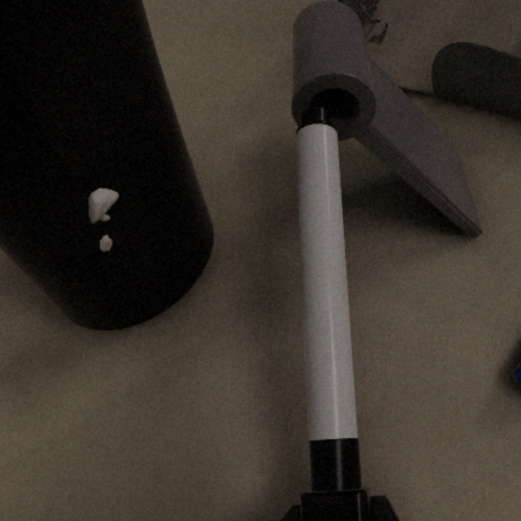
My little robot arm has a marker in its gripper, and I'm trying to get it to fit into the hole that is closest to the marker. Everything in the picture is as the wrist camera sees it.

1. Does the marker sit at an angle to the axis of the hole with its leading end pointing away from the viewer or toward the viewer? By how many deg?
21° toward
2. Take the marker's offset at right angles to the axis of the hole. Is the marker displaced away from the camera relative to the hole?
No
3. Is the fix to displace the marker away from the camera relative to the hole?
Yes
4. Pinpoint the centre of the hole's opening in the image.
(334, 109)
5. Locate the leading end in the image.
(315, 114)
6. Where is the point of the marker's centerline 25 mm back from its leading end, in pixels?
(320, 214)
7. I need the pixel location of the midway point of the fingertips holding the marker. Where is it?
(340, 502)
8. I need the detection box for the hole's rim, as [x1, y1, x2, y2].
[308, 87, 359, 129]
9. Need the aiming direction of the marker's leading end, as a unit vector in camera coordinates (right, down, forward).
[-0.07, -0.95, 0.31]
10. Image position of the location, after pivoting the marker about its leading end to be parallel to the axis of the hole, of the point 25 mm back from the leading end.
(319, 188)
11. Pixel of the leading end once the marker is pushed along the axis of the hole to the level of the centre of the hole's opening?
(315, 106)
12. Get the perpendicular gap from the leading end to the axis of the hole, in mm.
4.5
